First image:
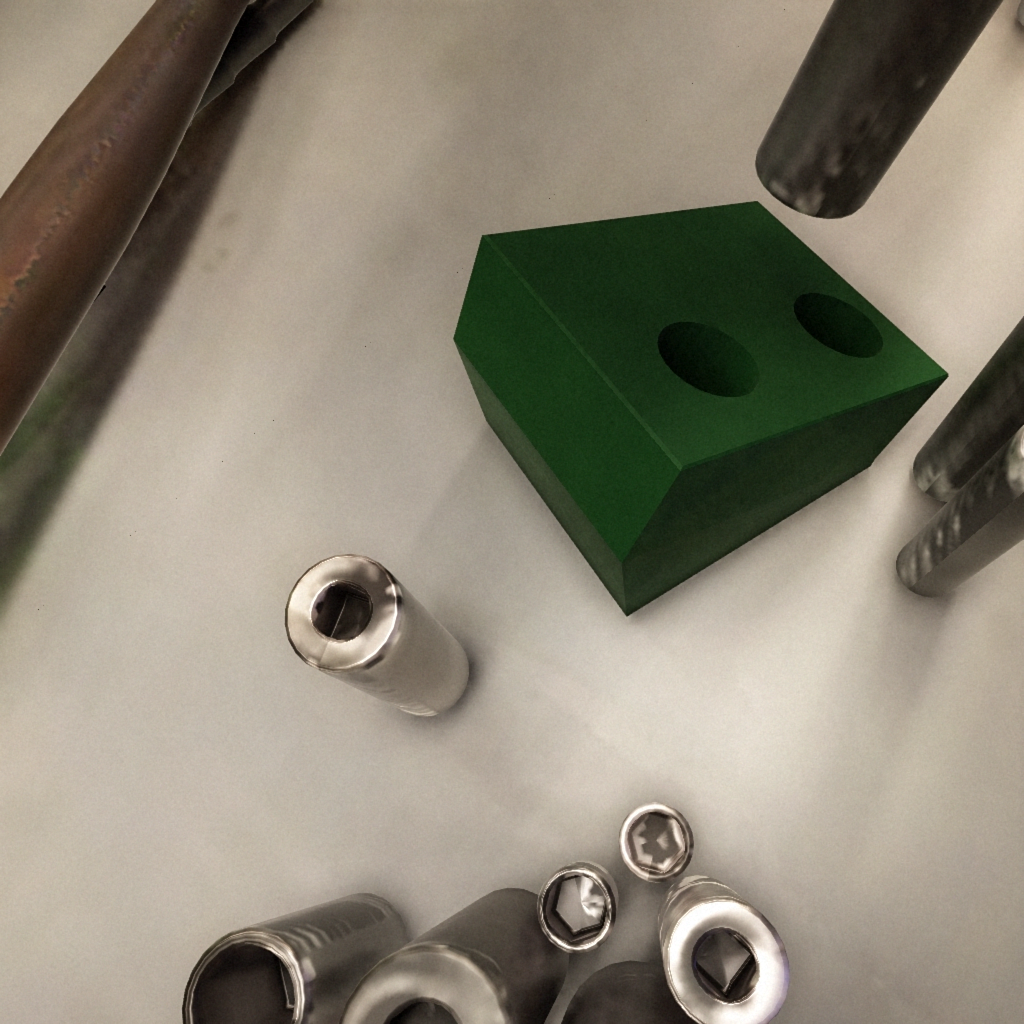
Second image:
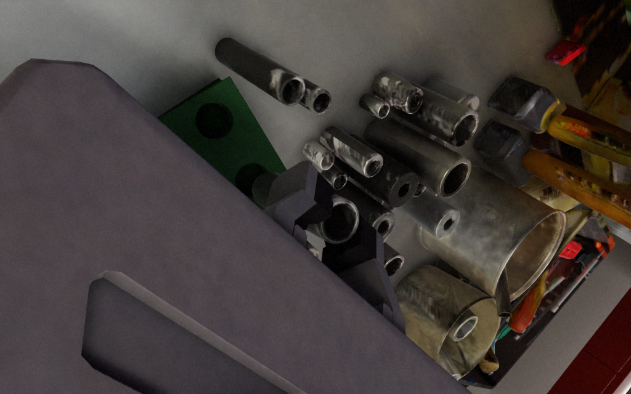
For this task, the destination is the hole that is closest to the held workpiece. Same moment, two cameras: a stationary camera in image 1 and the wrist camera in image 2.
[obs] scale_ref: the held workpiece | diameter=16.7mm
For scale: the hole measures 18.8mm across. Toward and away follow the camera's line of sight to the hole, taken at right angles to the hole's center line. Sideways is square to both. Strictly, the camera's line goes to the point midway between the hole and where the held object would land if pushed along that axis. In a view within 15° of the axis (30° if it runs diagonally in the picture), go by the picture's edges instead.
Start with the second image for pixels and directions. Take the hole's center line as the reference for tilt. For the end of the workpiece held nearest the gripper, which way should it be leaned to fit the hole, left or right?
left
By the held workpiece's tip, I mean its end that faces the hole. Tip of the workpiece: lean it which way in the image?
Right
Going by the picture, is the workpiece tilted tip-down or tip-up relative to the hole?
tip-up
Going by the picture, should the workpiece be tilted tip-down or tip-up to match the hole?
tip-down
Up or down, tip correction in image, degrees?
Down 5°
